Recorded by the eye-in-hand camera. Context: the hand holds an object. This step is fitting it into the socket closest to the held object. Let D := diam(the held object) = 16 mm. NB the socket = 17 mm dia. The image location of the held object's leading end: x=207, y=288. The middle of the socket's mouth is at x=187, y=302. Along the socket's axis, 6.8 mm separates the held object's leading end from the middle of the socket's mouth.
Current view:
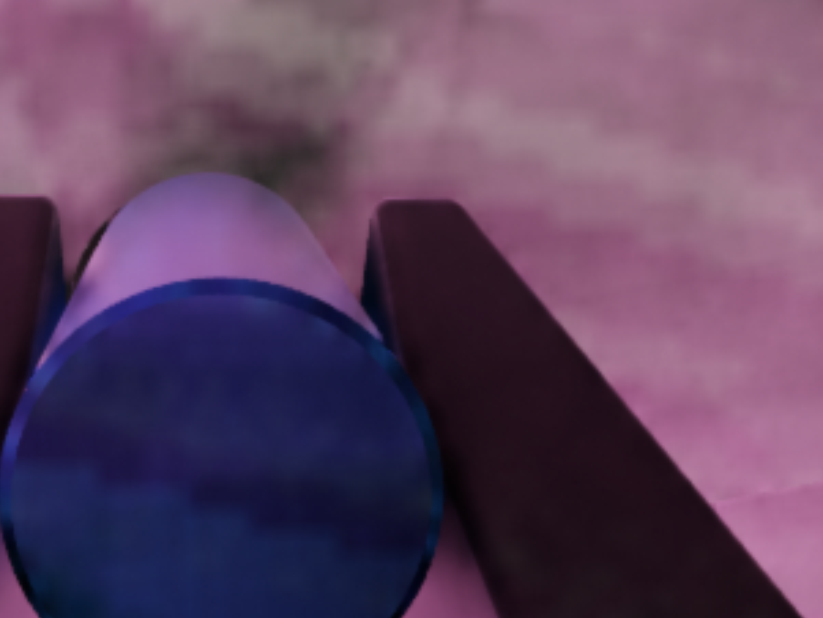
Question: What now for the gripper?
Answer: Tilt the object's rear end 15° to the right and 4° toward the bottom of the picture, pivoting on its leading end. Shift the object 2.5 mm toward the bottom of the picture. Then push it straight in.
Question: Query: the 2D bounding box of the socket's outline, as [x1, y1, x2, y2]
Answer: [72, 186, 298, 414]
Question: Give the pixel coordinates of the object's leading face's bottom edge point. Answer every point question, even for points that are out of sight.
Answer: x=207, y=402
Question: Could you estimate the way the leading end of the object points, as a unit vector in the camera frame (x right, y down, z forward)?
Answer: [0.00, -0.14, 0.99]
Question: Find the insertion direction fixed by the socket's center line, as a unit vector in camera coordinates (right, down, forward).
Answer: [-0.26, -0.20, 0.94]
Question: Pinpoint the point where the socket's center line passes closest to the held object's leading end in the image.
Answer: x=213, y=324
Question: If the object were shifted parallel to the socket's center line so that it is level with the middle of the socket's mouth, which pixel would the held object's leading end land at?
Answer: x=182, y=268
